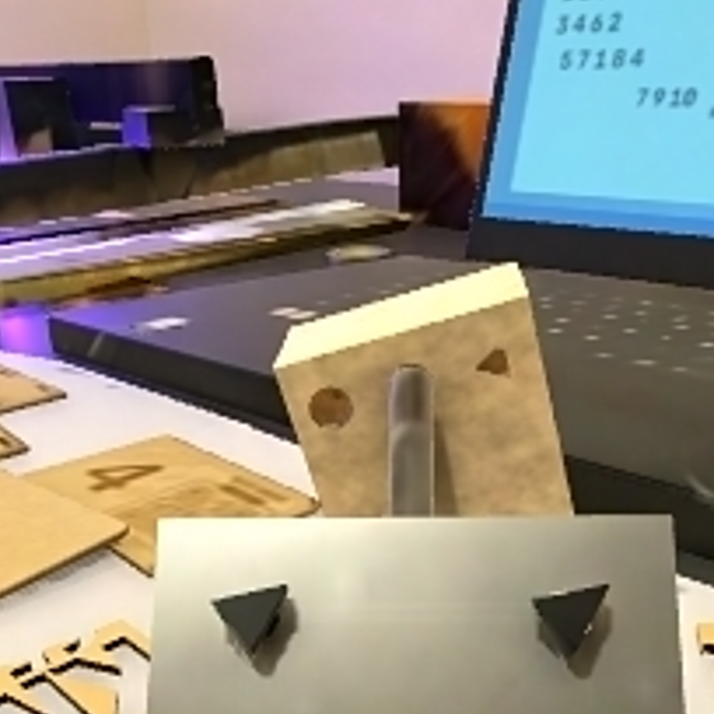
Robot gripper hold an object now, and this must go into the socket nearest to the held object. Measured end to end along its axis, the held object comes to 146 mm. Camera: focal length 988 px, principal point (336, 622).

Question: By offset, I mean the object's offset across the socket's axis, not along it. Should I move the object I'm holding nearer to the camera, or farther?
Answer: I should move it farther.
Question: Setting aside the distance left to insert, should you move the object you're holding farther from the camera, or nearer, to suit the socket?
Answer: Farther
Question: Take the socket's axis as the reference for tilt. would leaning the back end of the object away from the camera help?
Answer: no
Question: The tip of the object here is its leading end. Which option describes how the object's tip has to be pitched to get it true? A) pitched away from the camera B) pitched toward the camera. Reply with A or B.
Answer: A
